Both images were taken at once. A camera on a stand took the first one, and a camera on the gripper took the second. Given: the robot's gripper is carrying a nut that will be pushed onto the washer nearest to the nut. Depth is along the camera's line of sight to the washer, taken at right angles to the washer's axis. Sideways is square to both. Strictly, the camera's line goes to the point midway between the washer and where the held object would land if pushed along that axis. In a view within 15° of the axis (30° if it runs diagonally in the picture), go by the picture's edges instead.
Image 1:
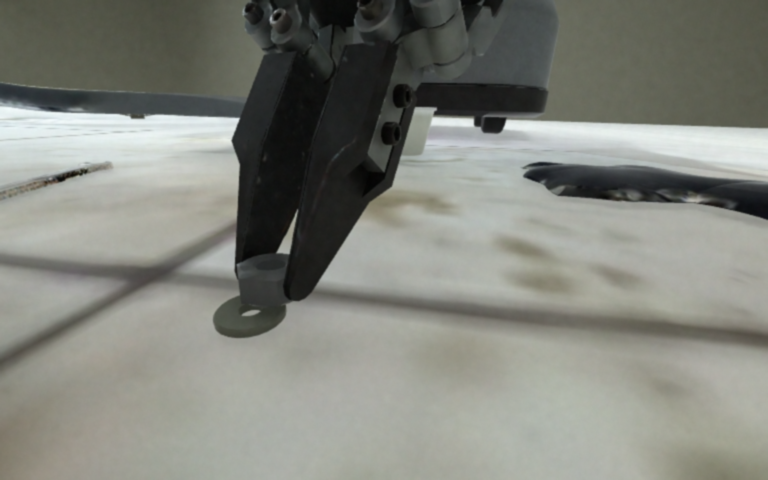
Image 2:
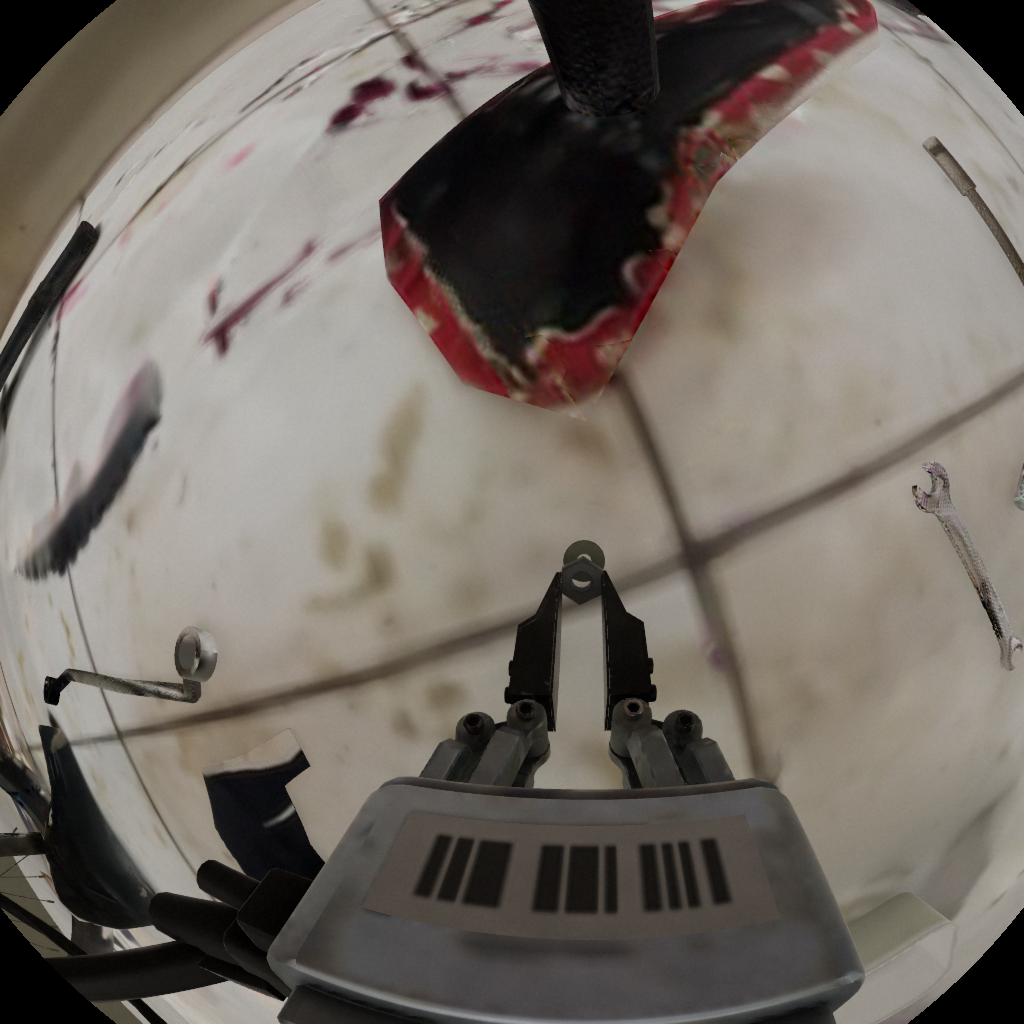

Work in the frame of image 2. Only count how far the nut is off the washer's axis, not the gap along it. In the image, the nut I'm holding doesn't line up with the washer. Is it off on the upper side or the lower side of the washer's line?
lower

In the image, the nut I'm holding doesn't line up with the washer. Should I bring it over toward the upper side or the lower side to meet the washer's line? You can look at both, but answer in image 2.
upper

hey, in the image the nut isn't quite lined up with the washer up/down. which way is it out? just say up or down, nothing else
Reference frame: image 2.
down

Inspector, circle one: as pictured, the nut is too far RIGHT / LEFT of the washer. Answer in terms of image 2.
Left

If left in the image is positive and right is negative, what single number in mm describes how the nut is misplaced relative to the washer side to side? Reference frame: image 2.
+0.8 mm

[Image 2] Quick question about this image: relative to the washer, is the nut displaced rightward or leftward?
It's displaced leftward.

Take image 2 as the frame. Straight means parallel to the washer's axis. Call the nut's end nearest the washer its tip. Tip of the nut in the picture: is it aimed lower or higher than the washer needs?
higher

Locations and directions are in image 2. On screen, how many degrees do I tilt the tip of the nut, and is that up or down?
4°, down

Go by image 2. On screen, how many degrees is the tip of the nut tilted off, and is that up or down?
4°, up

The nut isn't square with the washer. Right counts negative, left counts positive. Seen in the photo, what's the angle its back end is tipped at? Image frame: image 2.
-2°

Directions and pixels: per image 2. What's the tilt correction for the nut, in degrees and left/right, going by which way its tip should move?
2° right
